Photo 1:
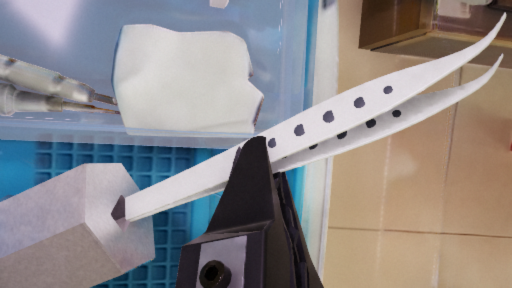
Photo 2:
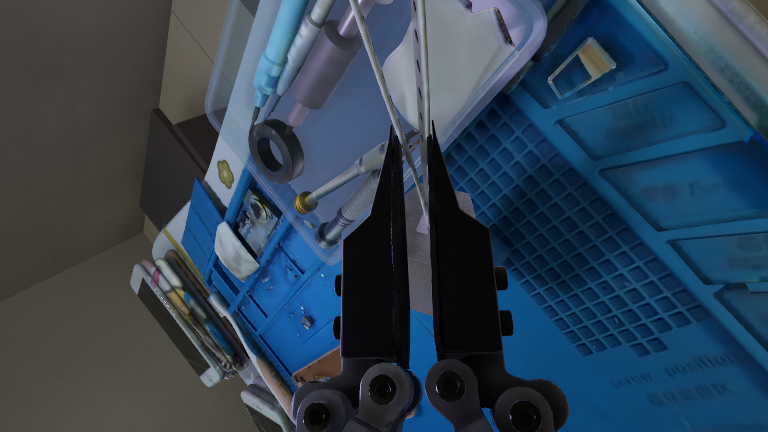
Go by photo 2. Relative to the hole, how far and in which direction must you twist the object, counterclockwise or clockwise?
Twist it 33° clockwise.
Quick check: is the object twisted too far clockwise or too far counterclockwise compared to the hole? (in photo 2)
counterclockwise
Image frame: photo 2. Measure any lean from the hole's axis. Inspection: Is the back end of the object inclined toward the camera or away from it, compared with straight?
The back end is inclined 4° toward the camera.
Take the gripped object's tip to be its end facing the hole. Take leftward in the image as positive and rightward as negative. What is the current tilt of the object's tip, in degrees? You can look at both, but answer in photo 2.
-3°
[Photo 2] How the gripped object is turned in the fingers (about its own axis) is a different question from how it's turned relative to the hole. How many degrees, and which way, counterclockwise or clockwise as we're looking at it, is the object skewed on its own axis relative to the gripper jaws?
12 degrees counterclockwise
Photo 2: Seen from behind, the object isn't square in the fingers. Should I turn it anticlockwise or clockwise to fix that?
clockwise
